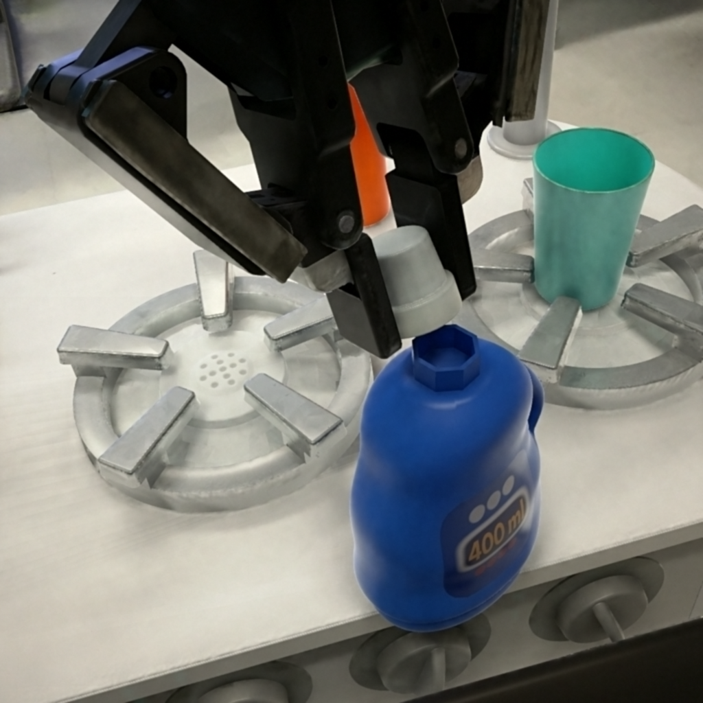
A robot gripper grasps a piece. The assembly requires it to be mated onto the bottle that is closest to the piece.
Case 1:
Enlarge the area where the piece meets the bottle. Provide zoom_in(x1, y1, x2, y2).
zoom_in(290, 200, 510, 420)
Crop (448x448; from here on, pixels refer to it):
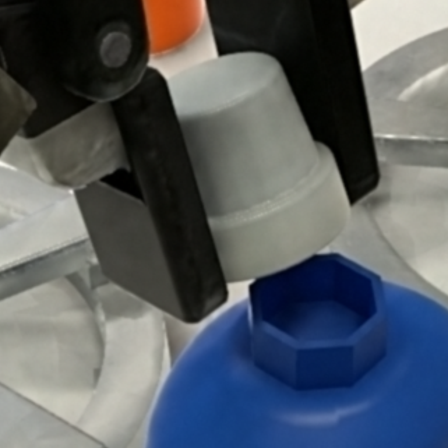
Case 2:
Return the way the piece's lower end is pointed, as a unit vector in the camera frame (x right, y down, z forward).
[0.33, 0.84, 0.42]
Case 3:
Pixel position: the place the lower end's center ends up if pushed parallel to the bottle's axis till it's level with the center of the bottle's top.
(264, 278)
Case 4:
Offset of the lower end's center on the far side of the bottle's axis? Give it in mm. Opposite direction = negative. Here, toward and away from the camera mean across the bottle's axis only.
4
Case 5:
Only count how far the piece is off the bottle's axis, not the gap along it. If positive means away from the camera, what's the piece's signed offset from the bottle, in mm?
+4 mm
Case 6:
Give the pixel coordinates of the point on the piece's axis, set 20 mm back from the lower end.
(217, 107)
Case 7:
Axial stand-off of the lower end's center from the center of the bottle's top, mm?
8 mm
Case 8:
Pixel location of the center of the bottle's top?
(317, 299)
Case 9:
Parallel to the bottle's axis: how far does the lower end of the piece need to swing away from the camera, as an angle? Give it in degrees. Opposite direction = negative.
17
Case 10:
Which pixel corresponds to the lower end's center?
(263, 237)
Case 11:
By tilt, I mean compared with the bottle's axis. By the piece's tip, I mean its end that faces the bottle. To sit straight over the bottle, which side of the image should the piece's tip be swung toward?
Left
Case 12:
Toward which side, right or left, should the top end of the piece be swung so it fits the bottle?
right
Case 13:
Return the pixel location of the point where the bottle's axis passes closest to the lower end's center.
(317, 258)
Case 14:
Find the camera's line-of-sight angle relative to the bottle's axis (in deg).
45 degrees
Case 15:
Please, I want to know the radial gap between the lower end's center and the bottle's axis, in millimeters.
8 mm
